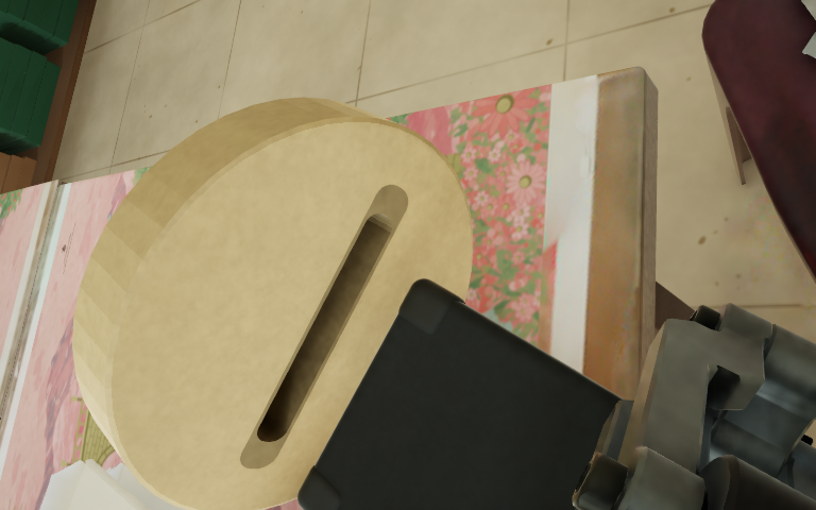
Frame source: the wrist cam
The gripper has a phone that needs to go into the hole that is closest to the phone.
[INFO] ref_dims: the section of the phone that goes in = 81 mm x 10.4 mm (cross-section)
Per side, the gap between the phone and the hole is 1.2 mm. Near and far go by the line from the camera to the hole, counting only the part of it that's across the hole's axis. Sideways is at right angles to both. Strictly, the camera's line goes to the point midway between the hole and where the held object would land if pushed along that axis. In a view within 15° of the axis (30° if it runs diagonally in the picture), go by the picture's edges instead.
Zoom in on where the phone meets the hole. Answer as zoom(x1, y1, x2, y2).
zoom(90, 40, 560, 510)
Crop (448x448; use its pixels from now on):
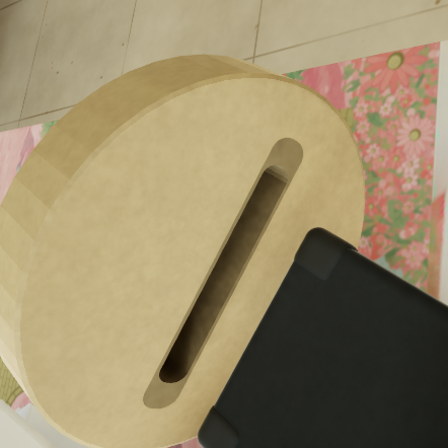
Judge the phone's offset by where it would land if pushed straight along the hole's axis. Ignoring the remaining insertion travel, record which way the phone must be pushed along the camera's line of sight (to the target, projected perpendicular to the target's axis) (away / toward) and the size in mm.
Toward, 7.7 mm
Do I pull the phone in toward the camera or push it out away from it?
Pull it in toward the camera, 7.7 mm.
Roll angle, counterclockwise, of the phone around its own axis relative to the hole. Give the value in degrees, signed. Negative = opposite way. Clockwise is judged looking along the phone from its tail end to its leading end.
-1
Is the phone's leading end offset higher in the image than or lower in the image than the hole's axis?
lower
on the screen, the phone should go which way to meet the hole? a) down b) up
b
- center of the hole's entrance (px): [224, 275]
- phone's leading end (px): [256, 331]
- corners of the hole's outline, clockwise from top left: [269, 160], [292, 172], [181, 384], [154, 381]
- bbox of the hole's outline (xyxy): [154, 160, 292, 384]
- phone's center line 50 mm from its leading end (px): [368, 422]
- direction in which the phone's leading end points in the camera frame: [-0.67, -0.38, 0.64]
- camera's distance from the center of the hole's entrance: 22.6 cm
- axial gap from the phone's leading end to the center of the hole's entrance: 19.7 mm
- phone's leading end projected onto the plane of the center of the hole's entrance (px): [221, 303]
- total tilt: 0°
